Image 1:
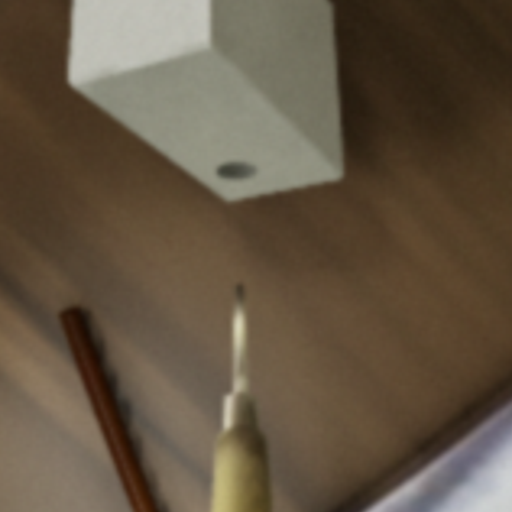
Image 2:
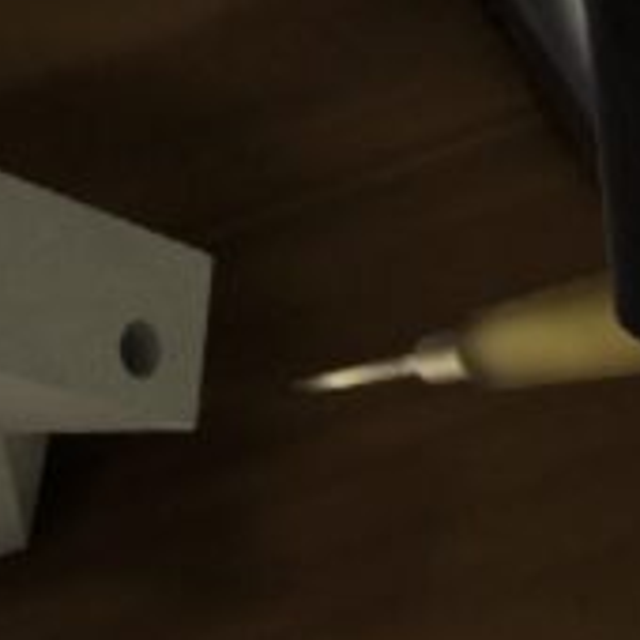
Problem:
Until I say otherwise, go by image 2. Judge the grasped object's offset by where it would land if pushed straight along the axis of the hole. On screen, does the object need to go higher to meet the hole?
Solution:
Yes

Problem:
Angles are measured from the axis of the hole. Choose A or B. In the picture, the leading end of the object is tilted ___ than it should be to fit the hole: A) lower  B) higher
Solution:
A

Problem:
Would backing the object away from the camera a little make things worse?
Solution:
Yes

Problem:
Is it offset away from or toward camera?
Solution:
Away

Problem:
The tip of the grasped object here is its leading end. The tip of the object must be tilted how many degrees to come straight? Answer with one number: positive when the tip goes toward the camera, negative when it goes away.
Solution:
+9°
